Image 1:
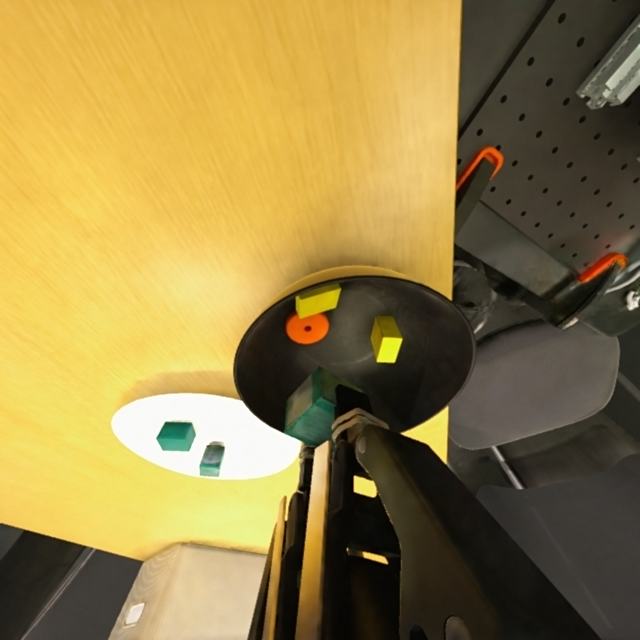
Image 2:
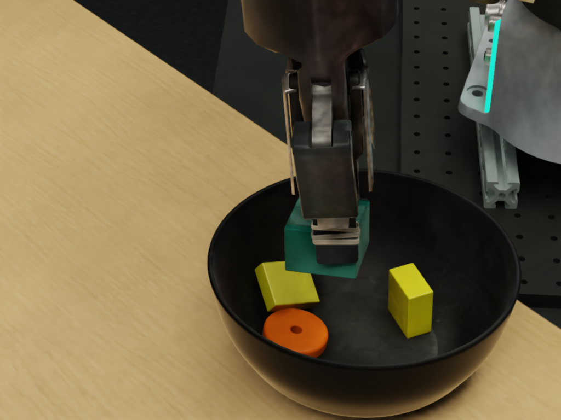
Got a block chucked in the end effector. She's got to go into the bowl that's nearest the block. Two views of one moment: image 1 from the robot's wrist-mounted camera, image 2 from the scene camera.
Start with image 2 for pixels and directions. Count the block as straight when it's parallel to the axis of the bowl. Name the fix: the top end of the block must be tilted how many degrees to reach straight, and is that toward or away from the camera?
6 degrees toward the camera

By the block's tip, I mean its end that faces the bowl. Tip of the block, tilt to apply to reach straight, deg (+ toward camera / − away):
-6°

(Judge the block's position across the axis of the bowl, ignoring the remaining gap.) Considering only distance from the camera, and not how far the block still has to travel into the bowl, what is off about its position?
It is too close to the camera

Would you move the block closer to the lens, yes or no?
No

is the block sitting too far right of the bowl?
no

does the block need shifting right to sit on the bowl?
yes

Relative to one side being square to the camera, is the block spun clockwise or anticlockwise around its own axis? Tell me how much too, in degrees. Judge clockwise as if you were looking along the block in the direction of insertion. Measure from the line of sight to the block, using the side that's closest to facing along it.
Clockwise, 13°
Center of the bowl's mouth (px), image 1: [354, 384]
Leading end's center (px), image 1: [324, 394]
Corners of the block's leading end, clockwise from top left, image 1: [319, 364], [363, 390], [329, 420], [286, 399]
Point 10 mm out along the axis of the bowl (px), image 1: [356, 395]
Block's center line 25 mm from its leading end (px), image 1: [327, 426]
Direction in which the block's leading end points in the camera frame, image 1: [-0.06, -0.47, 0.88]
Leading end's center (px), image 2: [327, 256]
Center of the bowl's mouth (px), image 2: [363, 260]
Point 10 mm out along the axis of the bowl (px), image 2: [364, 246]
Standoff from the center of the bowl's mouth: 9 mm
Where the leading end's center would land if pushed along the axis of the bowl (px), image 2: [326, 269]
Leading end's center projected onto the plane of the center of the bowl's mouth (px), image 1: [324, 384]
